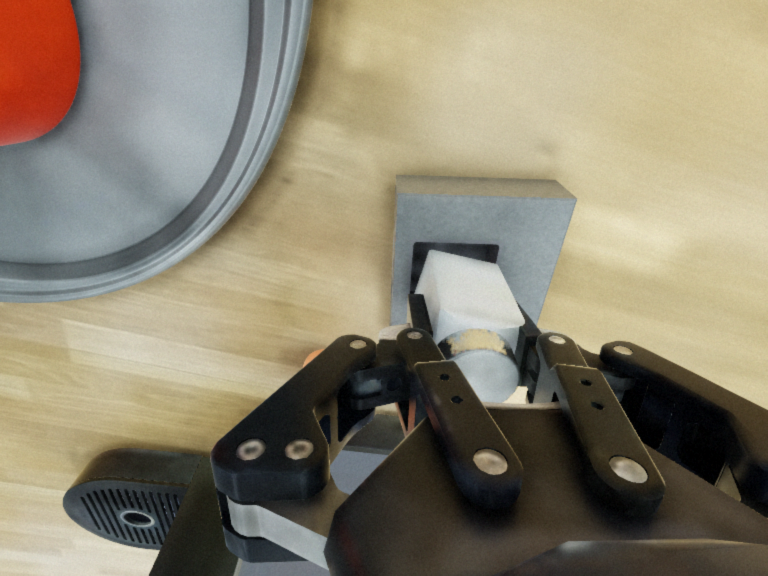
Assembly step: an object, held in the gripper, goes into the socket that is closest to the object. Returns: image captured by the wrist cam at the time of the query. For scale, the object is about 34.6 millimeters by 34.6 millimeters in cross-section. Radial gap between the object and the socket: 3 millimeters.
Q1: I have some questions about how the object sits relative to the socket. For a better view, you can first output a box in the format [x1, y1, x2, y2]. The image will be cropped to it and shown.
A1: [330, 170, 590, 430]
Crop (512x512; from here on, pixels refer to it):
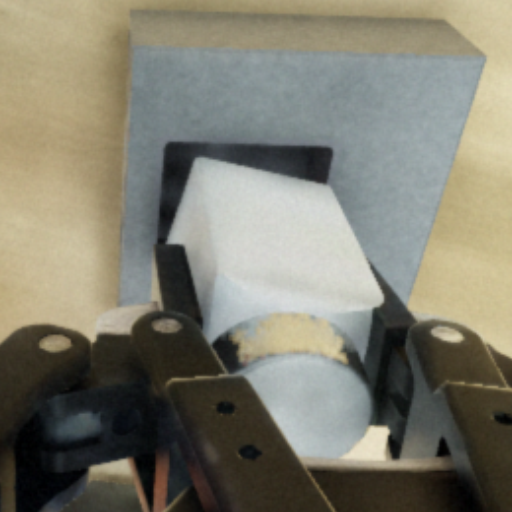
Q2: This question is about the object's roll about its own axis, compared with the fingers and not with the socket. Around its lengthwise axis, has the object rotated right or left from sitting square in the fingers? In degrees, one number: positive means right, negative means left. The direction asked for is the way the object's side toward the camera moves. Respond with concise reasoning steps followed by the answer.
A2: Across its leading end, its midline runs from (175, 214) to (305, 242)
Square in the fingers, that would run from (172, 226) to (309, 230)
So it's rolled about 12° right
Answer: 12
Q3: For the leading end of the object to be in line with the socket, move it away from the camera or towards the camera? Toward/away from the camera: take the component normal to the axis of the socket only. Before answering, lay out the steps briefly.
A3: Leading end at (241, 228), socket at (239, 216)
Gap along the axis ≈ 2.2 mm
Pushed straight in, it lands at (239, 223)
Its miss has a component of 7.6 px away from the camera
Scale that way ≈ 3.28 px/mm
Offset = 7.6 / 3.28 = 2.3 mm
Answer: Towards
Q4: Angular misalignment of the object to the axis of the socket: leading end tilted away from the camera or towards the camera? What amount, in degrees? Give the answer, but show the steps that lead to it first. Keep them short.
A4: If it were straight, the object would be seen about 34° from end-on
It's seen about 33° from end-on
Its tail end leans 34 - 33 = 1° towards the camera, so its leading end points away from the camera
Answer: 1° away
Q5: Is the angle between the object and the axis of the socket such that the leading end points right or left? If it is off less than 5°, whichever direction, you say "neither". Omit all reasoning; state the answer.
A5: neither
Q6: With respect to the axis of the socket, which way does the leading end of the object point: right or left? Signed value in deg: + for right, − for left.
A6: 0
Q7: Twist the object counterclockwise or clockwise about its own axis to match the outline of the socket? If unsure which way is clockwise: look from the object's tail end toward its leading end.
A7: Counterclockwise
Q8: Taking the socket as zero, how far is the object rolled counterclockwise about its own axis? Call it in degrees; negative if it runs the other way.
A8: -12
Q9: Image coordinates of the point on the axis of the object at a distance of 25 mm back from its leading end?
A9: (256, 287)
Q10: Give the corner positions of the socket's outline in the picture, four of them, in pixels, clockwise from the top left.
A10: (164, 141), (334, 146), (305, 282), (154, 277)
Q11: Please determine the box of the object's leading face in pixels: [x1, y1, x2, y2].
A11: [156, 153, 332, 294]
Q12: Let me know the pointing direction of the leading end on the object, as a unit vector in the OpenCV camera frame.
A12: [0.02, -0.54, 0.84]
